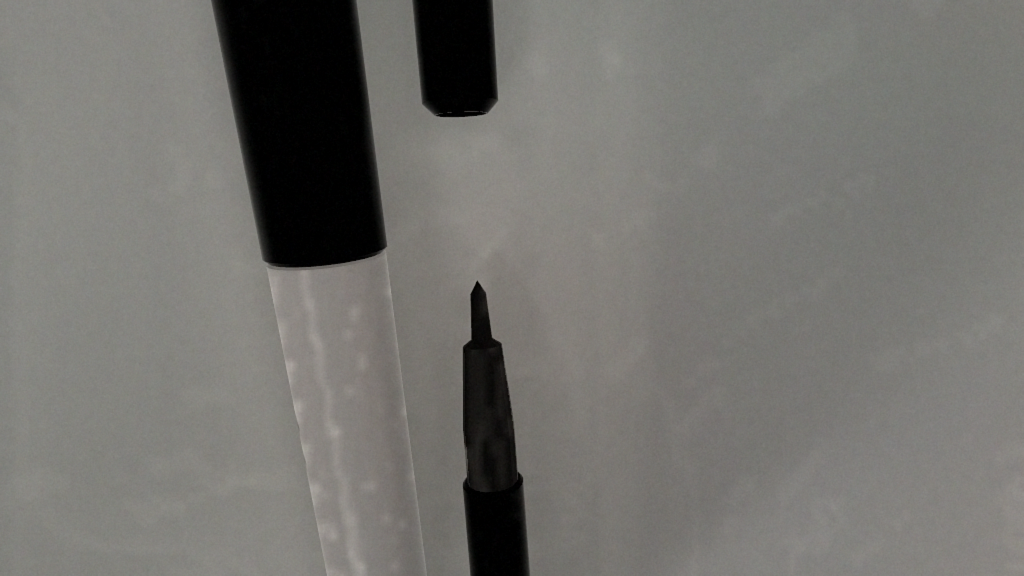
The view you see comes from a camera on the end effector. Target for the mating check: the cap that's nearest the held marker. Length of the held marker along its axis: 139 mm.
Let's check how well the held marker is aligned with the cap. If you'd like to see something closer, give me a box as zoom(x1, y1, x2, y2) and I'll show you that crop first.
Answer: zoom(190, 30, 650, 490)
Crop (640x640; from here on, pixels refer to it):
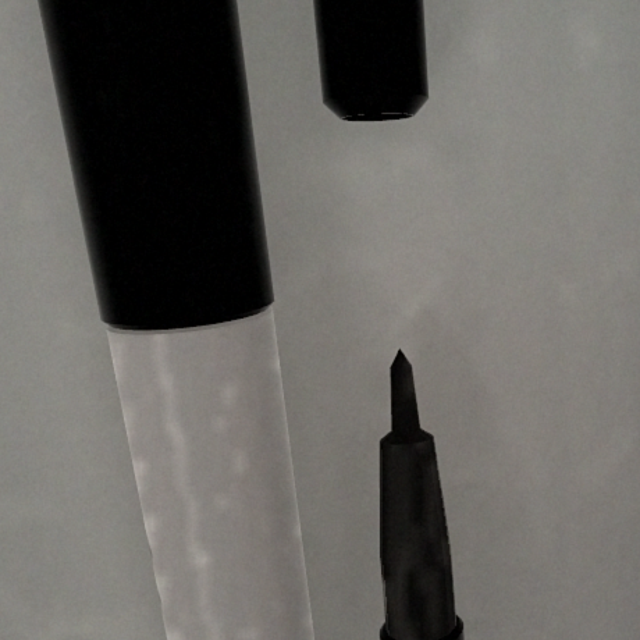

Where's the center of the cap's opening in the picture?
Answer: (377, 117)

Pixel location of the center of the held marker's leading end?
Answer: (399, 348)

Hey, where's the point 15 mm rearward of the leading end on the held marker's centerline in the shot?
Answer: (410, 482)

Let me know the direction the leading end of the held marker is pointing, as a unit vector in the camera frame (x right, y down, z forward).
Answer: [-0.07, -0.99, -0.09]

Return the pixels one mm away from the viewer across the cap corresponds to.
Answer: 1.1

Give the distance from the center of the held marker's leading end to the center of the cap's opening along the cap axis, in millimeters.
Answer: 23.5

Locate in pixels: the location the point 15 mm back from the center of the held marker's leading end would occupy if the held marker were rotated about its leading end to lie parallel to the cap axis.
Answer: (408, 474)

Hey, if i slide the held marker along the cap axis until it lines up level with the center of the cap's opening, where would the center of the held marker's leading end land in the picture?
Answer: (383, 119)

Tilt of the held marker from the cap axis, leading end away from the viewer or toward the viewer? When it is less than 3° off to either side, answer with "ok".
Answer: Away
